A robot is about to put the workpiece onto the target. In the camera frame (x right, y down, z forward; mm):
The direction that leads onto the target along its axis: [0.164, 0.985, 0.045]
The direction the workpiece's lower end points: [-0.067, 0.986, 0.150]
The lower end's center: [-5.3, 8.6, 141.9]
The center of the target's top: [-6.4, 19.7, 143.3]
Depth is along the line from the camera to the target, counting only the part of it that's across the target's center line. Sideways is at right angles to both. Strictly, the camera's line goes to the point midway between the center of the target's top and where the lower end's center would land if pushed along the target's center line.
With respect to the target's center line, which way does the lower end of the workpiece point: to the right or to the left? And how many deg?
left, 13°

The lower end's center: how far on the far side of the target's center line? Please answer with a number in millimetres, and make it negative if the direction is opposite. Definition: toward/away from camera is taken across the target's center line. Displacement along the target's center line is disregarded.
-1.1

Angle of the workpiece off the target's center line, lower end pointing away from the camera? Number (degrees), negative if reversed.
7

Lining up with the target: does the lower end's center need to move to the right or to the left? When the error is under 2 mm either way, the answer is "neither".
left
